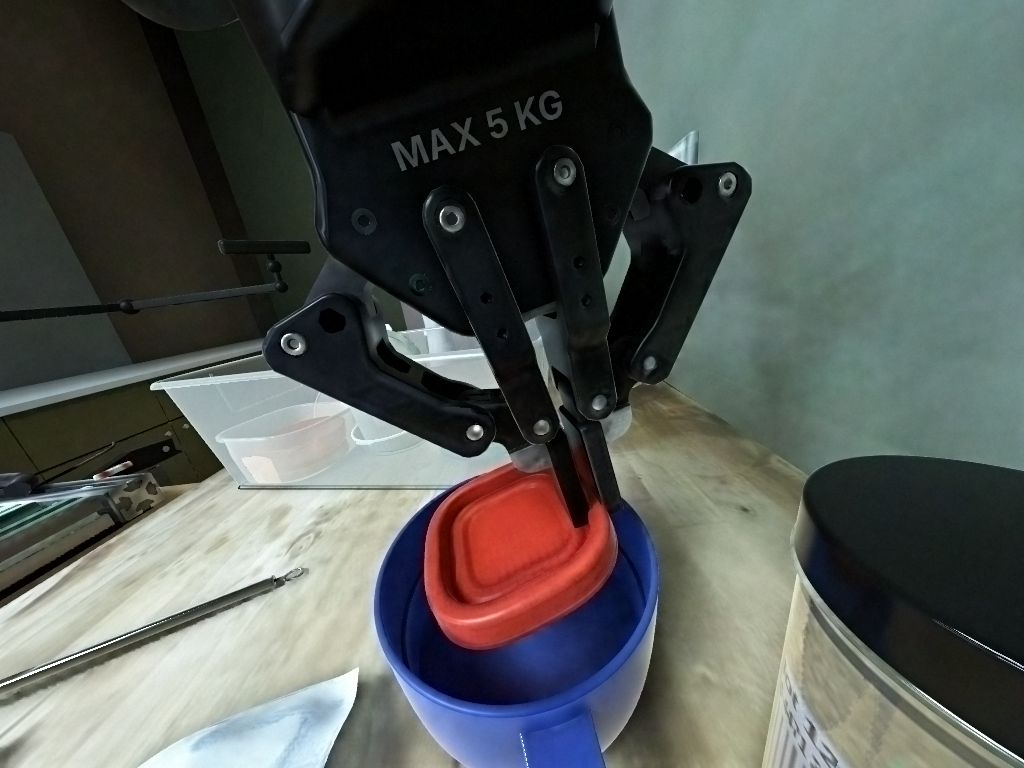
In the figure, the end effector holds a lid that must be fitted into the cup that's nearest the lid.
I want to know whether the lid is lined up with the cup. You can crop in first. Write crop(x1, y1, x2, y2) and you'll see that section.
crop(280, 258, 790, 768)
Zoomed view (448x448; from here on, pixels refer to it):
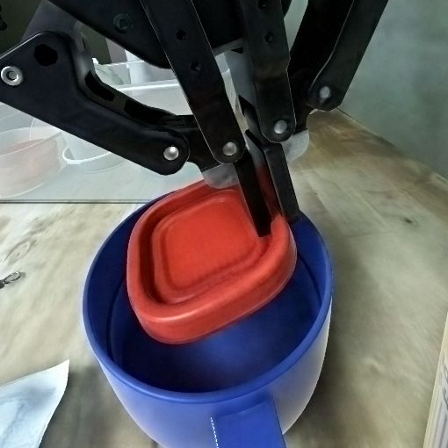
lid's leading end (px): (210, 240)
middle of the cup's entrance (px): (204, 247)
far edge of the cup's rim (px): (195, 186)
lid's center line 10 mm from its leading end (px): (202, 223)
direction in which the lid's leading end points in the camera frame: [0.33, 0.88, 0.34]
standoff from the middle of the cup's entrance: 7.6 mm
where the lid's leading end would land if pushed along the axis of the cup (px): (212, 253)
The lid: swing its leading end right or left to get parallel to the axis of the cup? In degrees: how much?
left, 12°
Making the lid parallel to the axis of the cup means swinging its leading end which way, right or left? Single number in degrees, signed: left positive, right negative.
12
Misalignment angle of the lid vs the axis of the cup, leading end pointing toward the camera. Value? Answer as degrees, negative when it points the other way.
-2
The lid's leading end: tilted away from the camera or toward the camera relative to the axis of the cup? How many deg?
away, 2°
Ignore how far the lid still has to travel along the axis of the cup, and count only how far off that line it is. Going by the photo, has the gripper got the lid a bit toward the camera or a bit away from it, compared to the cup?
A bit toward the camera, 4.2 mm.
